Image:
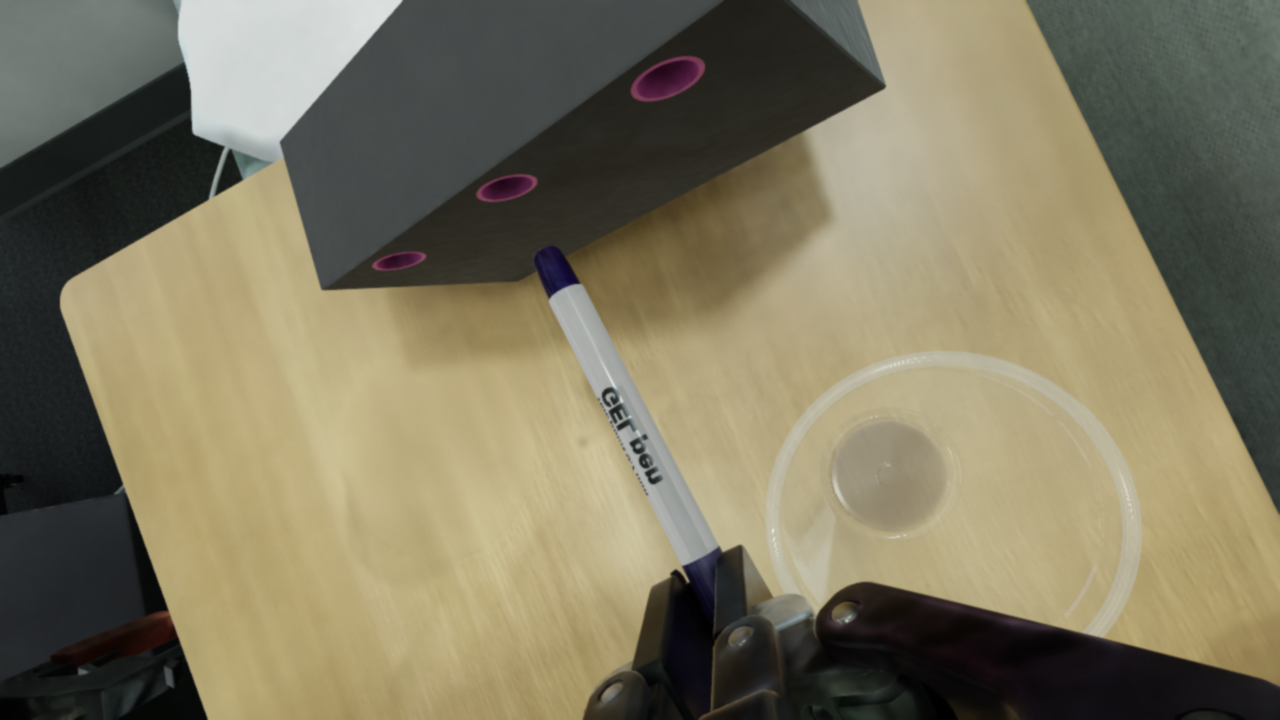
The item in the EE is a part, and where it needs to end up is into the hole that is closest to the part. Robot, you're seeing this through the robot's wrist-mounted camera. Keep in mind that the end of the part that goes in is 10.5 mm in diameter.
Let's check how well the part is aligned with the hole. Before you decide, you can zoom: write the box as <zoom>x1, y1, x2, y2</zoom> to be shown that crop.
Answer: <zoom>400, 110, 670, 380</zoom>
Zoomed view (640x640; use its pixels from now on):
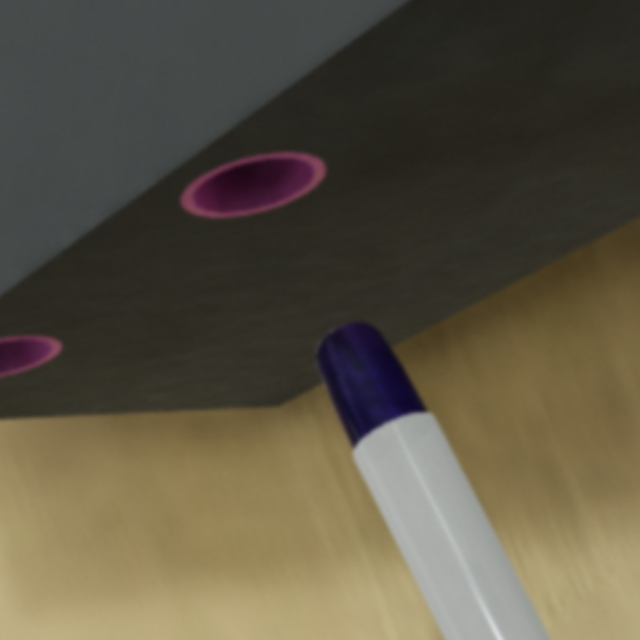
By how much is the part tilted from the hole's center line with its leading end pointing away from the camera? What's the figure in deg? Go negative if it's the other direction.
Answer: 9.8
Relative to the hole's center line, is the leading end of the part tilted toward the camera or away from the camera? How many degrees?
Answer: away, 9.8 degrees
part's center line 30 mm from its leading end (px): (453, 554)
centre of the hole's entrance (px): (254, 186)
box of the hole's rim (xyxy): [192, 158, 314, 212]
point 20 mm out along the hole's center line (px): (303, 350)
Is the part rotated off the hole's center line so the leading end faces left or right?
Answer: left
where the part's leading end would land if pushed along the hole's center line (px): (295, 182)
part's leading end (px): (340, 332)
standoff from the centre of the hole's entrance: 1.9 cm
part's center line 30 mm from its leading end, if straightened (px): (414, 577)
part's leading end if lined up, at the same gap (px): (299, 338)
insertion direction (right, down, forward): [-0.29, -0.96, 0.05]
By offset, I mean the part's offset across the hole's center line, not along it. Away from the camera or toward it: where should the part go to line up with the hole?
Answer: Toward it
